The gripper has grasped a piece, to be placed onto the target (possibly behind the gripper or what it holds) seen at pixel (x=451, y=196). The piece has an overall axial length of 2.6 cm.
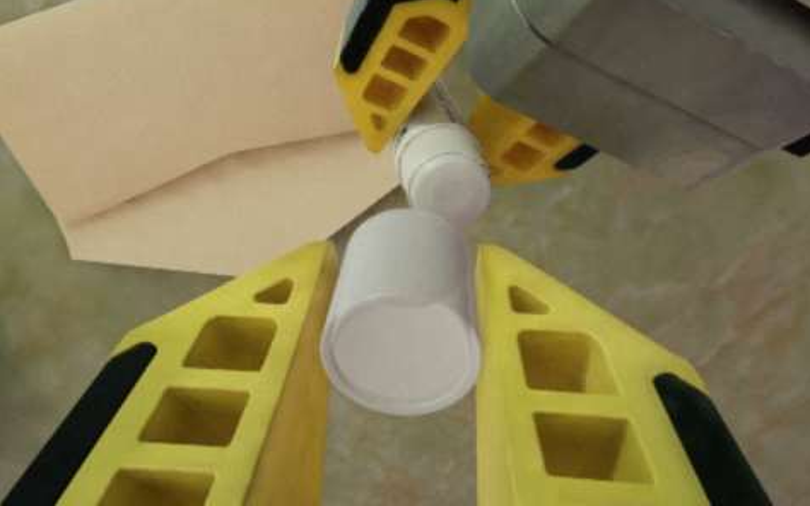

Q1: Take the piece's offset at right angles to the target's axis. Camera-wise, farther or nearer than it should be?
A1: Nearer
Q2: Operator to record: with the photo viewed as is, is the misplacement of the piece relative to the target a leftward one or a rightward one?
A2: Leftward
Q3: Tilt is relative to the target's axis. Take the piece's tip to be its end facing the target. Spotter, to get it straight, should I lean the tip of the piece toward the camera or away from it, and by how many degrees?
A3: Toward the camera, 2°
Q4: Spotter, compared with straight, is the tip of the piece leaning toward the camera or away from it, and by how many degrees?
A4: Away from the camera, 2°
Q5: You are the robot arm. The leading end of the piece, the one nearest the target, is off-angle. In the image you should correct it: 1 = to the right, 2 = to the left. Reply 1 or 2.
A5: 2
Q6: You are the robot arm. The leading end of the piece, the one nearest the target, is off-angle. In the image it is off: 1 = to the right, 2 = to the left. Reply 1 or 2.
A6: 1
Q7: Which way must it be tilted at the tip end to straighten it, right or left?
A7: left
